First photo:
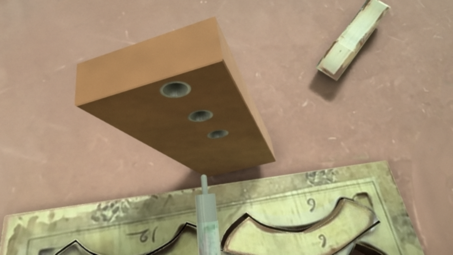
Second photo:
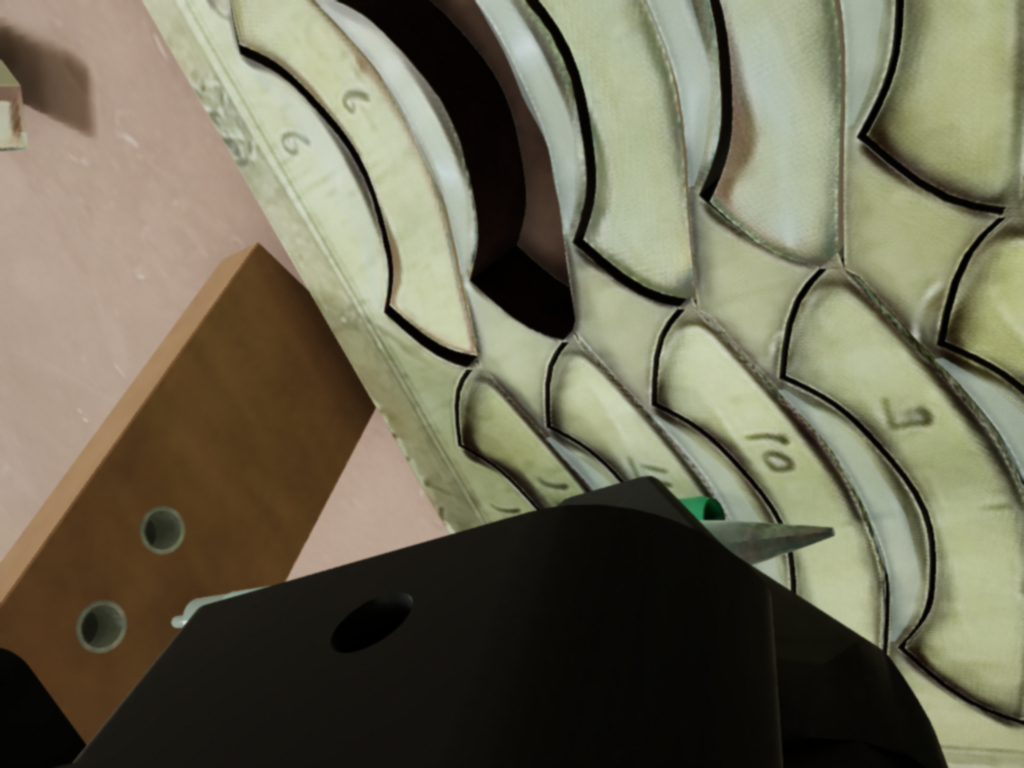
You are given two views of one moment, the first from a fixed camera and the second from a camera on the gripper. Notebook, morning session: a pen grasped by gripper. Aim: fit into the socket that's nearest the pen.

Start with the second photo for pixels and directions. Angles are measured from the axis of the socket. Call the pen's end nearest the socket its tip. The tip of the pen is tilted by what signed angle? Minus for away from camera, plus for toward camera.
+9°

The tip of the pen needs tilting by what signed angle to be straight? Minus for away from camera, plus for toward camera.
-9°

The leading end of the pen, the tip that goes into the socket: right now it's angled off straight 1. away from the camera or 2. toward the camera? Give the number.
2

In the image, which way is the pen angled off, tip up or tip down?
Tip down

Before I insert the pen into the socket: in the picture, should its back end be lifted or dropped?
Dropped

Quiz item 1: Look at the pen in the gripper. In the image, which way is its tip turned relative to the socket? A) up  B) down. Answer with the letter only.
B

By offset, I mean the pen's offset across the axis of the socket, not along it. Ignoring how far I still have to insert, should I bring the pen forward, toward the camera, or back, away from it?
I should bring it forward.

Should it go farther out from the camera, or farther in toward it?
Farther in toward the camera, 3 mm.
